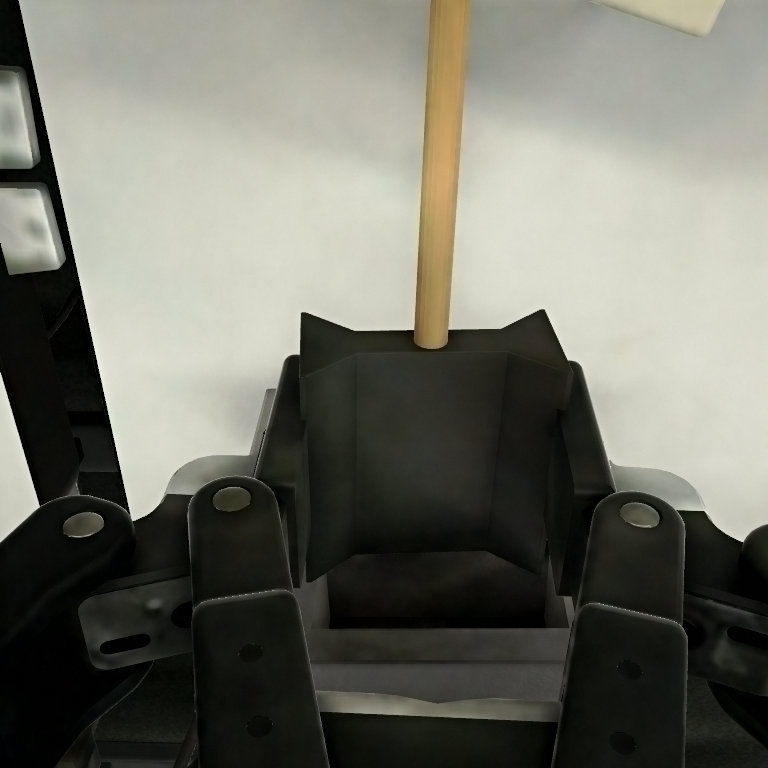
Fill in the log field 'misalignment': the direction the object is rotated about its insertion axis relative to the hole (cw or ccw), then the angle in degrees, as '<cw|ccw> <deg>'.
ccw 5
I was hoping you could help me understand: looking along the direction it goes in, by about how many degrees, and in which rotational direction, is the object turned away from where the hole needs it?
5° counterclockwise
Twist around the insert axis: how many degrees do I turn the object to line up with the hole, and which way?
5°, clockwise
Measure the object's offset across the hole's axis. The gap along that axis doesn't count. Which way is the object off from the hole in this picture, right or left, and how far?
Left, 3.6 mm
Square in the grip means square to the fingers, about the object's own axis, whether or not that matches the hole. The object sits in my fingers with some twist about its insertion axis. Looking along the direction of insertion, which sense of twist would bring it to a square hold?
Clockwise
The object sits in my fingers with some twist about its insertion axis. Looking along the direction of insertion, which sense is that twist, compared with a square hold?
Counterclockwise
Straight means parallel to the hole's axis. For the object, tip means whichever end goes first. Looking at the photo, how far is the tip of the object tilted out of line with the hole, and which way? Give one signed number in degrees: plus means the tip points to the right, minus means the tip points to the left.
-3°
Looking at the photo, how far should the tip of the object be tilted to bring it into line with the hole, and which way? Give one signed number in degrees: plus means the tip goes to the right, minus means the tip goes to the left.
3°
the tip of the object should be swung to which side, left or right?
right
